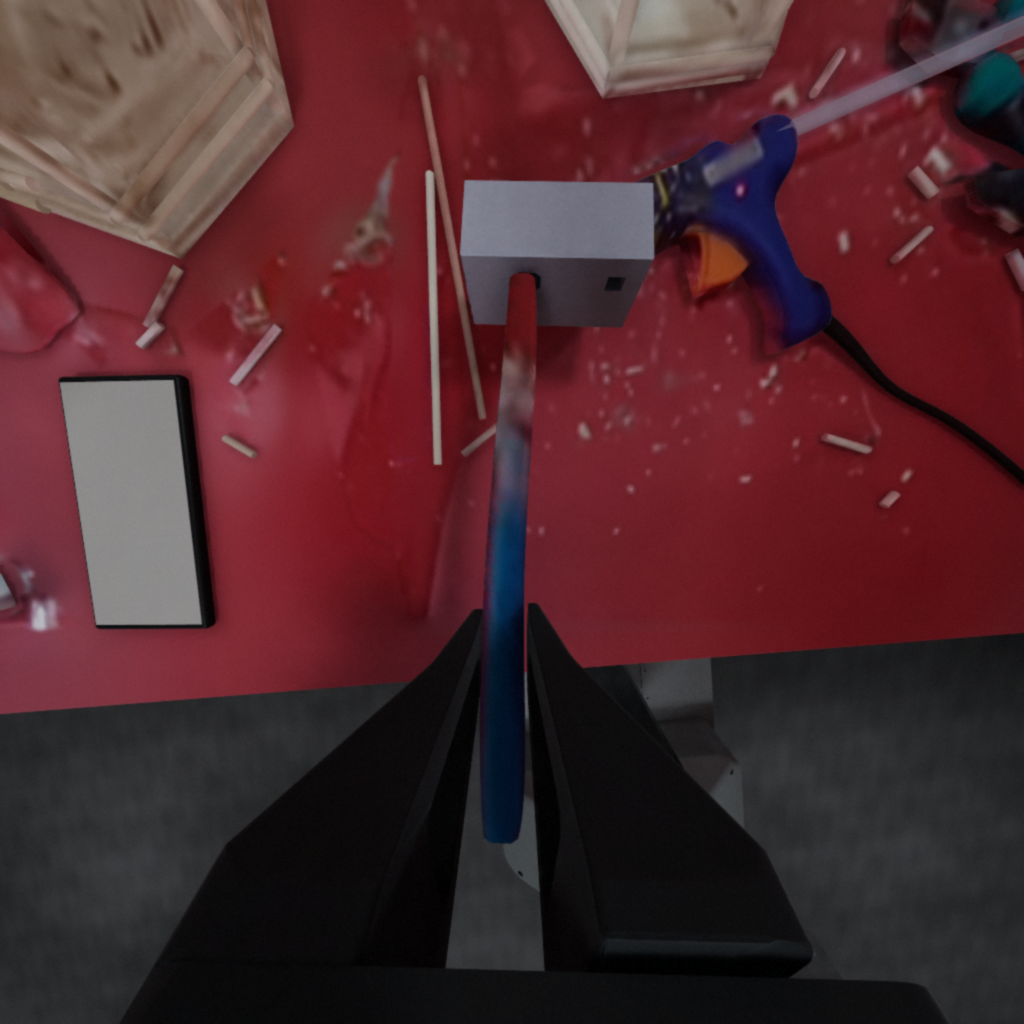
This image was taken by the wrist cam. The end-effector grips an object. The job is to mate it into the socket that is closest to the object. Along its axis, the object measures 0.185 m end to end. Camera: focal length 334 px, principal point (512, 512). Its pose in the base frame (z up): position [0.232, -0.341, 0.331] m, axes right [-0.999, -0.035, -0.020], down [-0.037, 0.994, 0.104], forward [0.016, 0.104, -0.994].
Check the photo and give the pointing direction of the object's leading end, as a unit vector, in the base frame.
[0.00, -0.97, -0.23]
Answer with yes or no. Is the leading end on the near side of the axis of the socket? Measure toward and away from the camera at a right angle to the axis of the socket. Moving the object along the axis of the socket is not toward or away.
yes
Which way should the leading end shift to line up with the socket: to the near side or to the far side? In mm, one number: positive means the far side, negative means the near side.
+6.7
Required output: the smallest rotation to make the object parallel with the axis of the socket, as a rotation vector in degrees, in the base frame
[0, 0, 0]
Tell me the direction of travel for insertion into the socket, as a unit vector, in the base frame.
[0.00, -0.97, -0.22]
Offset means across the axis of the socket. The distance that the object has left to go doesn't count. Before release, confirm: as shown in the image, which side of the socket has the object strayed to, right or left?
Left
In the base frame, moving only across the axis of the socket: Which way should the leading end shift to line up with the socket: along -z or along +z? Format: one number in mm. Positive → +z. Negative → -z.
-6.5
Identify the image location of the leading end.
(522, 281)
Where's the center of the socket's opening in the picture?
(526, 282)
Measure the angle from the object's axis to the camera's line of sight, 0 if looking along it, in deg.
48 degrees
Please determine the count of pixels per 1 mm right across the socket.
2.5
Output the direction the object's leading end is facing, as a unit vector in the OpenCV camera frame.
[0.04, -0.99, 0.13]
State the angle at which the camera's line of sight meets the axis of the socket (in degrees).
48 degrees
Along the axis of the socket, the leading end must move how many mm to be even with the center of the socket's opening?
5.7 mm
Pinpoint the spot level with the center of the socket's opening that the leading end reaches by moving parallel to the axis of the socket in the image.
(522, 267)
